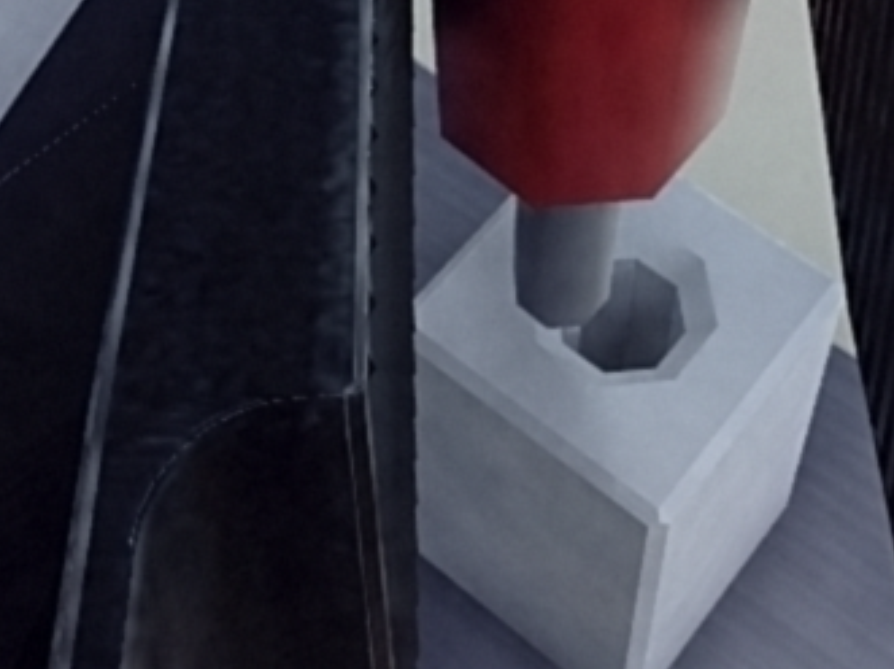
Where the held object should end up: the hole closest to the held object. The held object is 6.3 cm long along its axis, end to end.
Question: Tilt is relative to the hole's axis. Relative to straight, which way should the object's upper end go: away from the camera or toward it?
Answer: Its upper end should go away from the camera.

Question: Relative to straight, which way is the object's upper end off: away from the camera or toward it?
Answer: Its upper end is off toward the camera.

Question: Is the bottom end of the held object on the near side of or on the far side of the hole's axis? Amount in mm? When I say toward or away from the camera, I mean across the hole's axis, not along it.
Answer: near side, 5.9 mm

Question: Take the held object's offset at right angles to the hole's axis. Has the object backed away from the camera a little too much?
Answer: No

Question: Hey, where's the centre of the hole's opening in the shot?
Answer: [621, 300]

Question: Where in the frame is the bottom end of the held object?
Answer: [558, 311]

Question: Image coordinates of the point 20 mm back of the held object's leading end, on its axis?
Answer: [568, 184]

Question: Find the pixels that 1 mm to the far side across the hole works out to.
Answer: 12.4

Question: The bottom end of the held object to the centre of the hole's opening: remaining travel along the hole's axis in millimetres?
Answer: 7.8 mm

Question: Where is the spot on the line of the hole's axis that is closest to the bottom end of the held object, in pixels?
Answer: [628, 242]

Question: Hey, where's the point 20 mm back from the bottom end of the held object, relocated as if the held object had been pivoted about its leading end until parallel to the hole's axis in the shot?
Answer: [570, 142]

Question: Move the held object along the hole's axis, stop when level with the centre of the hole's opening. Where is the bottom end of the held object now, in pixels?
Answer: [554, 367]

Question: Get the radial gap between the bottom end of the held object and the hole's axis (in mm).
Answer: 7.3 mm
